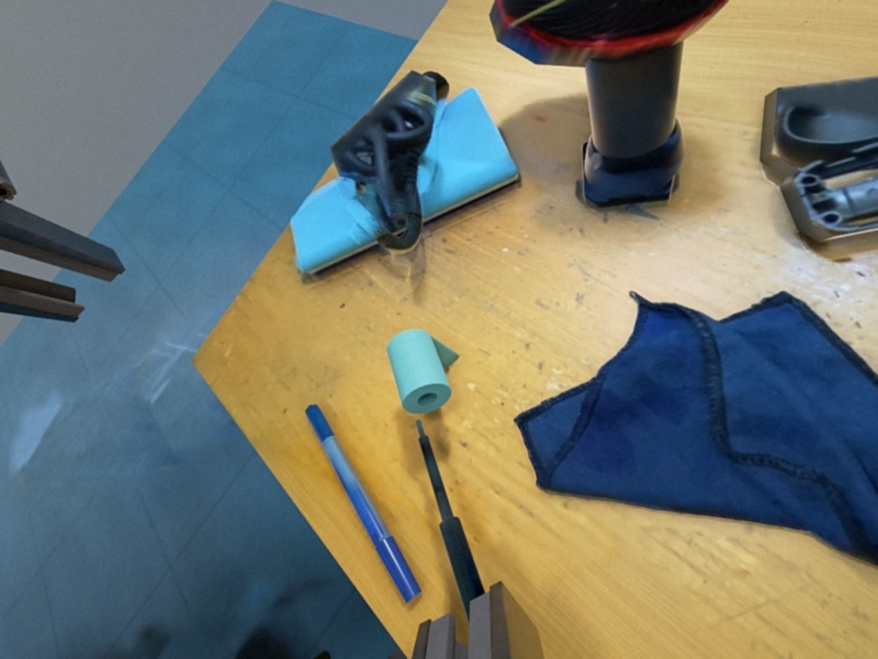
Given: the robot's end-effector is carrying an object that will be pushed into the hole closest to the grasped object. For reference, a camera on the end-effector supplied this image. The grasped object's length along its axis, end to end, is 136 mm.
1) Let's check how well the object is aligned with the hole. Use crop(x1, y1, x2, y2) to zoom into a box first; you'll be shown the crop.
crop(360, 360, 500, 500)
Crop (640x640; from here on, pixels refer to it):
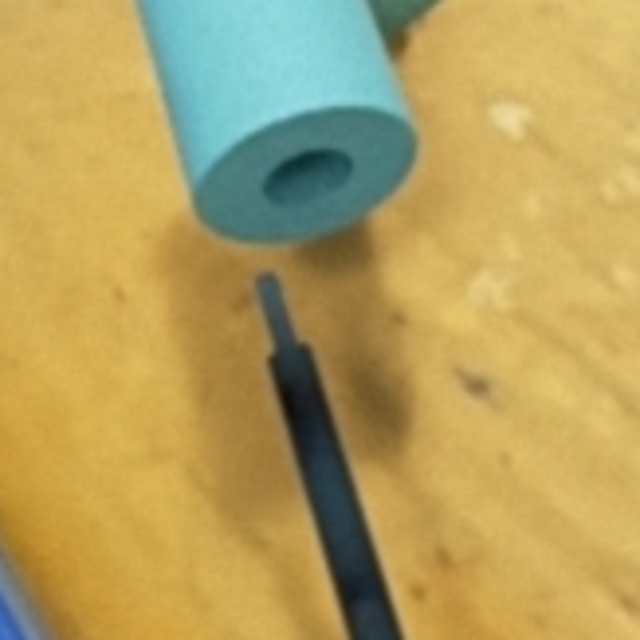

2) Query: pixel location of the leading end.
(265, 278)

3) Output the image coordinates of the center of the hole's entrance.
(308, 177)

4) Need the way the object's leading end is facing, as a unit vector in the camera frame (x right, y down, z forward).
[-0.30, -0.66, 0.69]

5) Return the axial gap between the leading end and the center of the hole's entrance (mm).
4.0

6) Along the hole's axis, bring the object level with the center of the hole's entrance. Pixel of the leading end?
(255, 244)

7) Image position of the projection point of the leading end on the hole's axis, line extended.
(319, 211)

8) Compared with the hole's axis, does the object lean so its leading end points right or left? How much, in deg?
1.2 degrees left

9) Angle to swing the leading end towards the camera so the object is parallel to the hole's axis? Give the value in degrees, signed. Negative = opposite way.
+3.3

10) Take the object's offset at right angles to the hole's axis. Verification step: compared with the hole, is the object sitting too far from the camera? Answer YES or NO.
YES

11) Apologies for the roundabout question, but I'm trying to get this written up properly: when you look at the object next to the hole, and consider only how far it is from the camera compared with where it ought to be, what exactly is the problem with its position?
It's too far from the camera
